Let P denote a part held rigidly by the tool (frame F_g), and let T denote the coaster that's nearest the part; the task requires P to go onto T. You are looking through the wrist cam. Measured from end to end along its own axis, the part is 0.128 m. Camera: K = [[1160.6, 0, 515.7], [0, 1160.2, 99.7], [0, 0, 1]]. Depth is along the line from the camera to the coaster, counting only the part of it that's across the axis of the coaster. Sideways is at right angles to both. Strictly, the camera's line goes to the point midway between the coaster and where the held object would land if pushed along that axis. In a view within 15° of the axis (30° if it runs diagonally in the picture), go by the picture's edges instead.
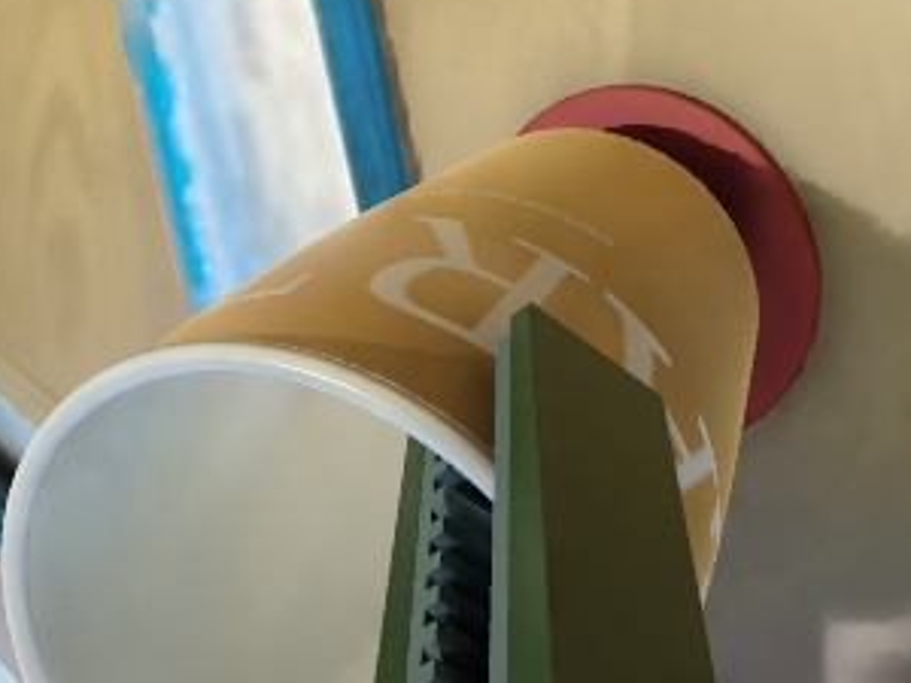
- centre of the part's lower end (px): (588, 289)
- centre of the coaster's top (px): (633, 270)
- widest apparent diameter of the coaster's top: 378 px
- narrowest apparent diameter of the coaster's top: 317 px
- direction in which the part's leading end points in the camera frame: [0.34, -0.23, 0.91]
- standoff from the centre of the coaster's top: 20.2 mm
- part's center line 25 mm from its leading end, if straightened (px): (530, 324)
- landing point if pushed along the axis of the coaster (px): (629, 264)
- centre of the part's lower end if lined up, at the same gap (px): (592, 295)

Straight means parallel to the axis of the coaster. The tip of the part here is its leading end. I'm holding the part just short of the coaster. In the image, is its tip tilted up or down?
Up

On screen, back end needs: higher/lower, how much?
Higher, 10°

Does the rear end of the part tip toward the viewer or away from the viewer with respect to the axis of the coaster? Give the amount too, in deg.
7° toward

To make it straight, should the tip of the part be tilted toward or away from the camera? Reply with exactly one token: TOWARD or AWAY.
TOWARD

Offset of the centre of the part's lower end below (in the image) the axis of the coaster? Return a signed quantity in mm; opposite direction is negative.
-1.7
